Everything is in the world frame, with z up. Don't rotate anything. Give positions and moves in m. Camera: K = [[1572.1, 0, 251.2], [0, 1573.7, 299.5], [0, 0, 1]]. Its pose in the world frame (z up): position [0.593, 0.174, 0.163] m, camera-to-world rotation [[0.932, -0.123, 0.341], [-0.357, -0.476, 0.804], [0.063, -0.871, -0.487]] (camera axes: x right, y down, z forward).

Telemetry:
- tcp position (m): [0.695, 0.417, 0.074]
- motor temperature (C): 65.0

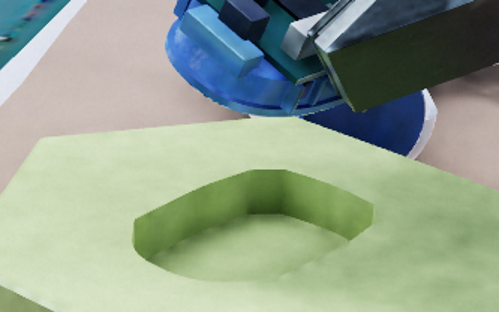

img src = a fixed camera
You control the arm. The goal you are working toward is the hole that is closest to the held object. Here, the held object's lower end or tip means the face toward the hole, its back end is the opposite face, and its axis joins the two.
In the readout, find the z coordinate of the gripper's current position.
0.074

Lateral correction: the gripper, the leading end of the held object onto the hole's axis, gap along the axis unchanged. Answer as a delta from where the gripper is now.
[-0.002, -0.002, 0.000]

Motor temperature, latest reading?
65.0 C

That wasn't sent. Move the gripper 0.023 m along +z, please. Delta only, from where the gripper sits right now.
[0.000, 0.000, 0.023]
